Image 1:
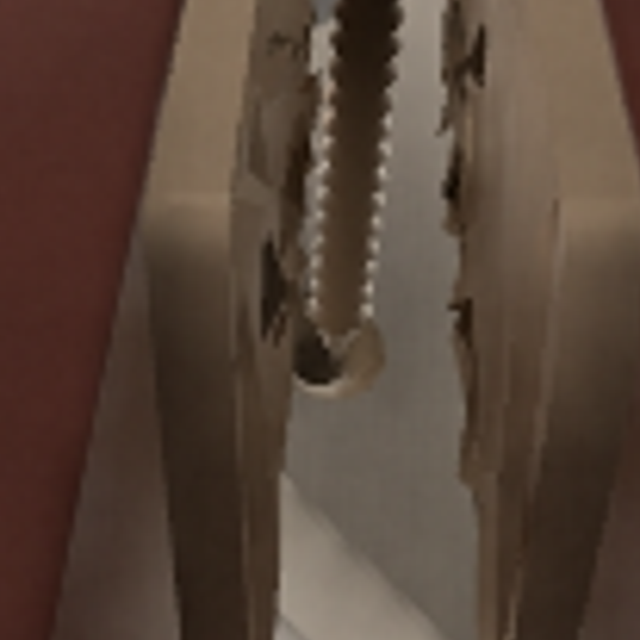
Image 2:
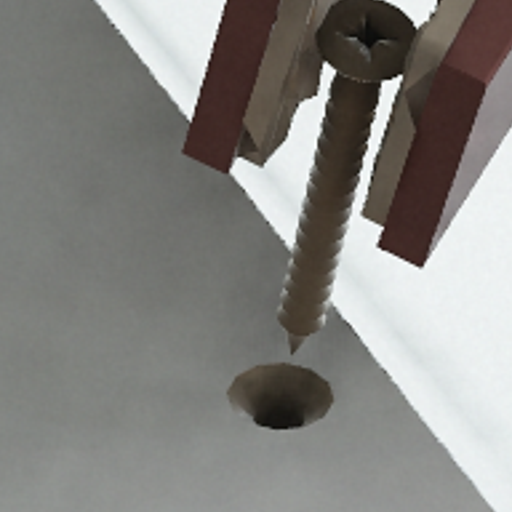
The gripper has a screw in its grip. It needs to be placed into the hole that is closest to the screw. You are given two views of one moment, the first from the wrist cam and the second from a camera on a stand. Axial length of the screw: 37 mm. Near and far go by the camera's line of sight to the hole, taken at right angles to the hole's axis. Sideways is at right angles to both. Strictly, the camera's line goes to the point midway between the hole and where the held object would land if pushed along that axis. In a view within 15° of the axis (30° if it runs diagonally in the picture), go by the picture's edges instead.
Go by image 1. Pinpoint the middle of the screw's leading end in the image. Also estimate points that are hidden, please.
[333, 363]
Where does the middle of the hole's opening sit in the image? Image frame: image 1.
[325, 345]
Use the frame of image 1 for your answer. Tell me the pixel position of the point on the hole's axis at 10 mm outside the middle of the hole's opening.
[368, 263]
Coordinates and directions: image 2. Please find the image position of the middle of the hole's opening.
[280, 396]
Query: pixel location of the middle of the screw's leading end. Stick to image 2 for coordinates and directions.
[291, 355]
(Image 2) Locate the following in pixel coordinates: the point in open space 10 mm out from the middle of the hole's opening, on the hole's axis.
[285, 287]
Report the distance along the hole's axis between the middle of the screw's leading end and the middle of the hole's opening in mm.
2.0 mm
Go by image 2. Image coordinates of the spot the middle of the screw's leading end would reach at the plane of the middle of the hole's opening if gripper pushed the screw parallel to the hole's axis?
[290, 377]
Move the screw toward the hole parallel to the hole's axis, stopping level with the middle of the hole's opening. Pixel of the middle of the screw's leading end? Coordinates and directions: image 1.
[325, 378]
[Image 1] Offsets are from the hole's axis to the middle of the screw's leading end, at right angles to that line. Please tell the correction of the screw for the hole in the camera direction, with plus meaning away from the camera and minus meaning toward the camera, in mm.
+2.2 mm
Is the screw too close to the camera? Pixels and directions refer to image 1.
Yes.
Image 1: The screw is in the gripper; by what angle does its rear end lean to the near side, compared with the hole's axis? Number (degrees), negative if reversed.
-6.5
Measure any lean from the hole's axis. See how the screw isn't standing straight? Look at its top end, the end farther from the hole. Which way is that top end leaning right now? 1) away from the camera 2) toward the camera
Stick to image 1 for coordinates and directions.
1
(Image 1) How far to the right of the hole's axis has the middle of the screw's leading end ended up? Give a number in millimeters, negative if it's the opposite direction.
1.0
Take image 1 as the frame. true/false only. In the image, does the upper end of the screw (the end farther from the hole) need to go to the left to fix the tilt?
false
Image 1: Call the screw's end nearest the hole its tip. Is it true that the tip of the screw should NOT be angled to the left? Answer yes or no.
no
